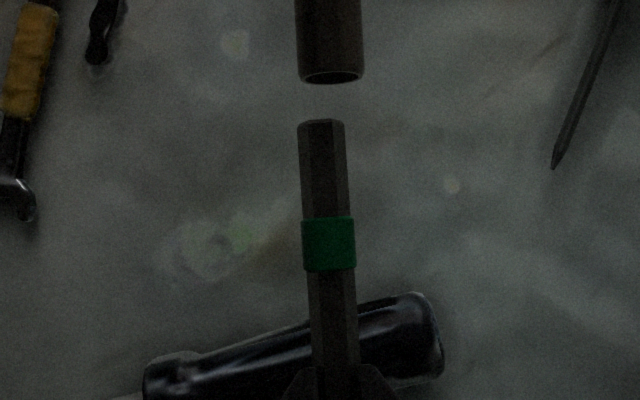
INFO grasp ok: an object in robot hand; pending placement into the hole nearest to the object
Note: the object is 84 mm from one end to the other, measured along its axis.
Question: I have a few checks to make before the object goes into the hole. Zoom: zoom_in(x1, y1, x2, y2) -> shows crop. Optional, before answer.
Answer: zoom_in(150, 0, 430, 280)
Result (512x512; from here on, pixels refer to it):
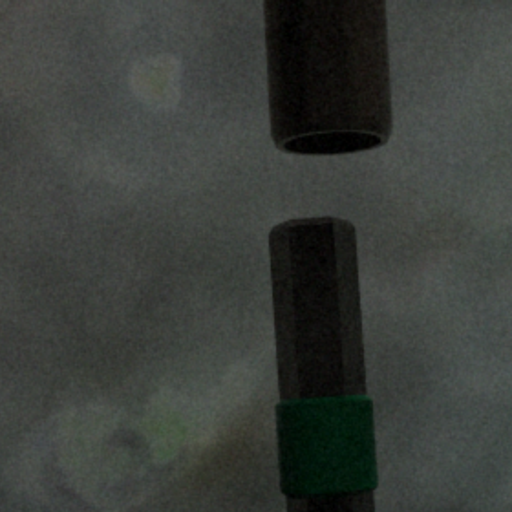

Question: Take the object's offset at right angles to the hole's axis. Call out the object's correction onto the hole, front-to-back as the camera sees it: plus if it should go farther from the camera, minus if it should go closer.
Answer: -5.3 mm

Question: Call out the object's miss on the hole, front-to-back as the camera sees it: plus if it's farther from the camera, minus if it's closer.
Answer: +5.3 mm

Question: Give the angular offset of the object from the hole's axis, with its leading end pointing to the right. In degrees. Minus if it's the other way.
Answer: -1

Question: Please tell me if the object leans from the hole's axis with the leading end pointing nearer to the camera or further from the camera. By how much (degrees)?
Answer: 1 degree further

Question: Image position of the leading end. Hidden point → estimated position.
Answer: [311, 223]

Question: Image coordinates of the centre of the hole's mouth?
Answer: [332, 143]

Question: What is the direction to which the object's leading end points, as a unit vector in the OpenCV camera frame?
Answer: [-0.07, -1.00, 0.03]

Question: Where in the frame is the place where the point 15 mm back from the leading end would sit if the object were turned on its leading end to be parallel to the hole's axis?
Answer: [318, 365]

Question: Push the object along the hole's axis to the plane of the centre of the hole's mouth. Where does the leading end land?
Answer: [307, 155]
